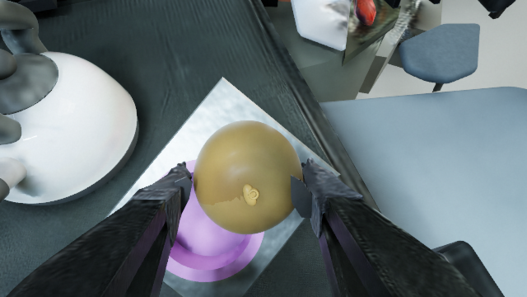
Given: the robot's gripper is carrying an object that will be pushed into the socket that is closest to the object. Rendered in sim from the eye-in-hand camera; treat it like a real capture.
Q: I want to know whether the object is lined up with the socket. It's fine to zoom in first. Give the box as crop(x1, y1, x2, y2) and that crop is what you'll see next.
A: crop(90, 7, 380, 297)
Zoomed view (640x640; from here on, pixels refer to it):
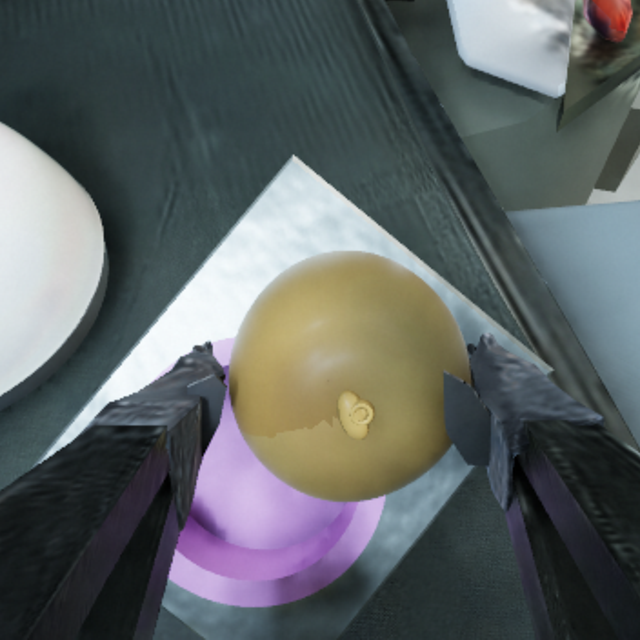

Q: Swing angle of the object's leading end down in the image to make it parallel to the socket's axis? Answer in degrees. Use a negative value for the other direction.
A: +12

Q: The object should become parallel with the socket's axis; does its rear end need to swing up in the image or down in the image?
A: up

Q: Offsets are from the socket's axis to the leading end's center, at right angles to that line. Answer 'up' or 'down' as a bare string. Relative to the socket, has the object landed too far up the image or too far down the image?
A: up

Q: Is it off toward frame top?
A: Yes

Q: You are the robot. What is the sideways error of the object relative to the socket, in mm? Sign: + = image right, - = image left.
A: +21.5 mm

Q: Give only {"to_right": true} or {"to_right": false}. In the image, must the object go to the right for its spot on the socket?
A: {"to_right": false}
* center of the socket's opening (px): (255, 471)
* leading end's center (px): (351, 361)
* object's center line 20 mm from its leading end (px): (353, 391)
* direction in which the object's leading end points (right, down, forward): [-0.07, -0.19, 0.98]
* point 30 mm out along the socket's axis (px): (233, 510)
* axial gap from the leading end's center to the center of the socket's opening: 14.6 mm
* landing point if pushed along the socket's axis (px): (350, 357)
